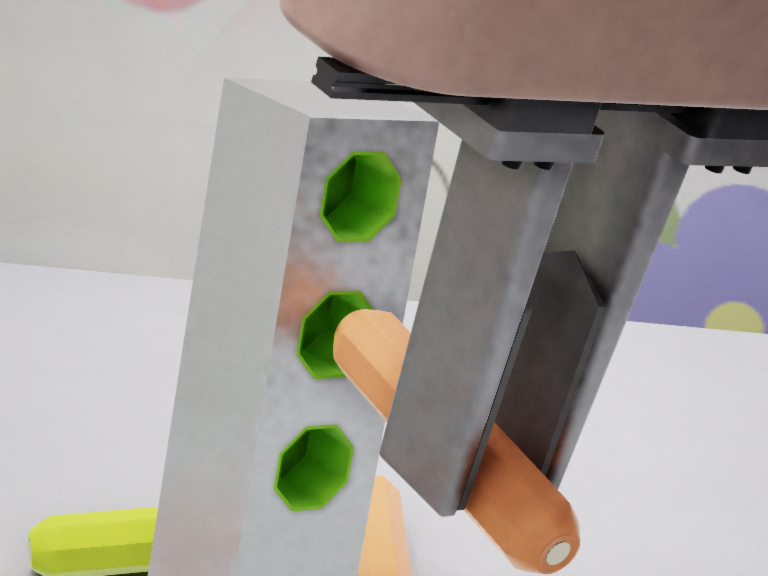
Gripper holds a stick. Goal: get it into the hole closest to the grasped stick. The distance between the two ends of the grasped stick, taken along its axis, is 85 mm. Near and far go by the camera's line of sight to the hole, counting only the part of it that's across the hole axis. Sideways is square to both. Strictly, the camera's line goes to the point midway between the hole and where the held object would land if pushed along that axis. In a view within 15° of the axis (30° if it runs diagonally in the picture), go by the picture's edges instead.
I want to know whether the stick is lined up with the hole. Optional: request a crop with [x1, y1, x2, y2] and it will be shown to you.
[250, 200, 460, 410]
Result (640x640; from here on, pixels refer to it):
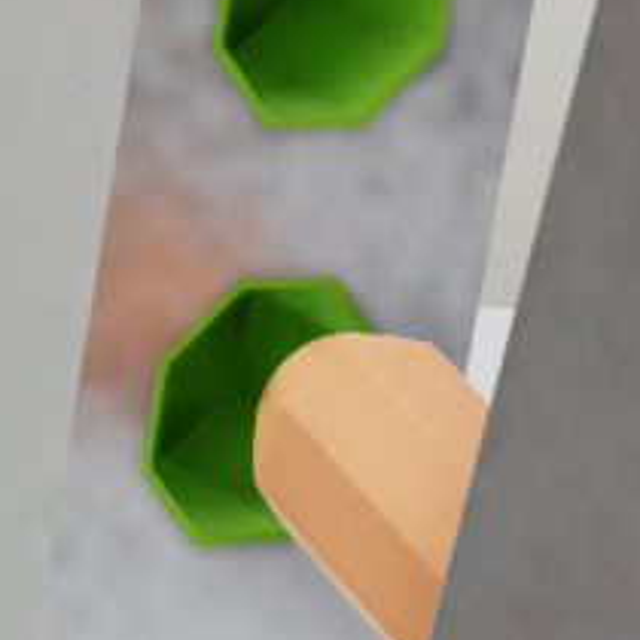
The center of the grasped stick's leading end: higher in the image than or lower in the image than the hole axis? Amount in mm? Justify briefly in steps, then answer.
Leading end at (318, 392), hole at (265, 411)
Gap along the axis ≈ 6.1 mm
Pushed straight in, it lands at (274, 367)
Its miss has a component of 42.2 px up in the image
Scale that way ≈ 12.93 px/mm
Offset = 42.2 / 12.93 = 3.3 mm
Answer: Higher, 3.3 mm
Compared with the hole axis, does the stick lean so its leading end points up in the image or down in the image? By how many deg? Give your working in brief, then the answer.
Leading end at (318, 392)
10 mm back along its center line: (385, 465)
If it were straight, that would be at (394, 435)
The difference has a component of 30.5 px down in the image
At about 13.25 px/mm, that's 30.5 / 13.25 = 2.3 mm
Its rear end leans asin(2.3 / 10) = 13° that way, so its leading end points up in the image
Answer: Up, 13°
